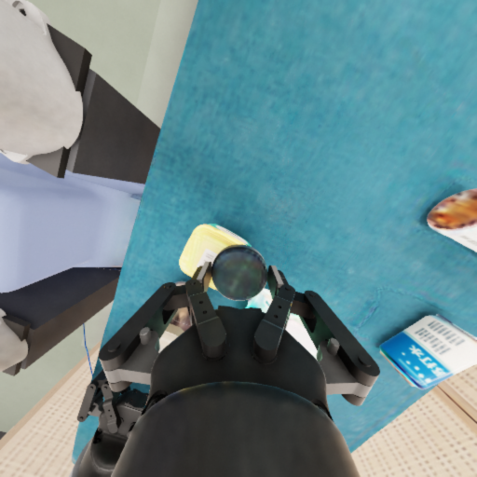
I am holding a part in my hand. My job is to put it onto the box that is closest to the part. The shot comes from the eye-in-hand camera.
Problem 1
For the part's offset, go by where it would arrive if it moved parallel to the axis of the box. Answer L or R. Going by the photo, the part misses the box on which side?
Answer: R
